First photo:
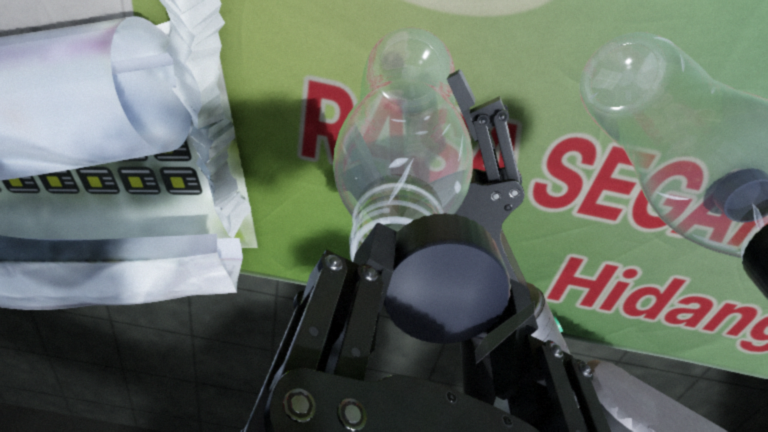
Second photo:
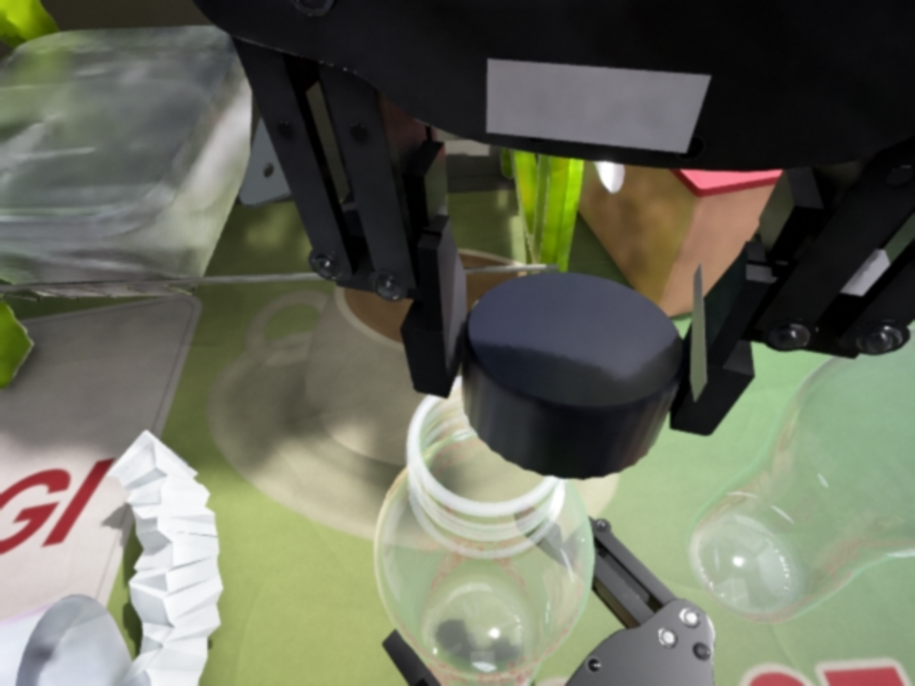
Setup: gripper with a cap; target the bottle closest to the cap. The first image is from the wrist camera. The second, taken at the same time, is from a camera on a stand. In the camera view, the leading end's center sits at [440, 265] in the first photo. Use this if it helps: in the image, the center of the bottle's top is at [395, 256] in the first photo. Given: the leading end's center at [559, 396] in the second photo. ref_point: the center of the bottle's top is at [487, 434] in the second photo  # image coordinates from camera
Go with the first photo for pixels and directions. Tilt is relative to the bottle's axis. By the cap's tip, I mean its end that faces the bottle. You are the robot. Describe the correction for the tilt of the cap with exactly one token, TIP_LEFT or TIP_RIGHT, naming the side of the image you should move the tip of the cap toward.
TIP_RIGHT
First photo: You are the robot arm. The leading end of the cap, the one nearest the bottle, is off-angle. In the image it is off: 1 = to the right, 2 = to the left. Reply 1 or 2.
2
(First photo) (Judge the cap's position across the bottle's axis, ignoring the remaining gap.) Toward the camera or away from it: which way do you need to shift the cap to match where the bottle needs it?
Away
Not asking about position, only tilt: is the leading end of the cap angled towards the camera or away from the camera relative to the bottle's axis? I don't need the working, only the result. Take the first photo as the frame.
away
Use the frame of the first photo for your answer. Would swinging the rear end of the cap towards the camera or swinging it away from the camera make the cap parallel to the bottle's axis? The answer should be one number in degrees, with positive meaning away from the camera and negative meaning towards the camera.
8
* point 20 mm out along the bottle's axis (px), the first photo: [391, 297]
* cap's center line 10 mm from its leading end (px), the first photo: [443, 282]
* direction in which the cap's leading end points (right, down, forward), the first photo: [0.00, -0.45, 0.89]
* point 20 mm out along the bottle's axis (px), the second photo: [488, 376]
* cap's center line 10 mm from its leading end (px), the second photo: [566, 360]
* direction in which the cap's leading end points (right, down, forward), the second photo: [-0.01, 0.76, 0.65]
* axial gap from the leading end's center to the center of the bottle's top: 5.3 mm
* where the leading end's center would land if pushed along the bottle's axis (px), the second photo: [556, 410]
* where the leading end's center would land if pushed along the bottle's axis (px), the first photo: [440, 255]
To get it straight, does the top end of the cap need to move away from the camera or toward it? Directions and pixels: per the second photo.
Toward
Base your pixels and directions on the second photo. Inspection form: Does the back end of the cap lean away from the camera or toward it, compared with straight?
The back end leans 10° away from the camera.
